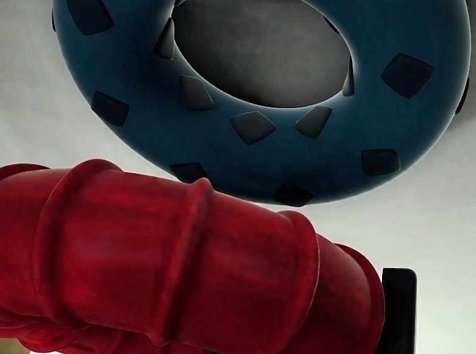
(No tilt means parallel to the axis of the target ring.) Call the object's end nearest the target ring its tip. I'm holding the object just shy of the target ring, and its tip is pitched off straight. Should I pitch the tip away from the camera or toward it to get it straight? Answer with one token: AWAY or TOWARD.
AWAY

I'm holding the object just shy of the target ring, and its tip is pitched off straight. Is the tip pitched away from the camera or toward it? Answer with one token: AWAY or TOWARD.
TOWARD

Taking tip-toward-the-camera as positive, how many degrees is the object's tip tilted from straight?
14 degrees

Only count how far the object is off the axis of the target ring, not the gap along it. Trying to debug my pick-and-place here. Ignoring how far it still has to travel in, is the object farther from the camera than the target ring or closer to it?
Farther

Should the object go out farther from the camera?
No

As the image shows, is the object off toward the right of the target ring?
No

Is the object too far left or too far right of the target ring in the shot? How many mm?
Left, 1 mm

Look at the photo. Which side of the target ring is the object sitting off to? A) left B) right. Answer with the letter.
A
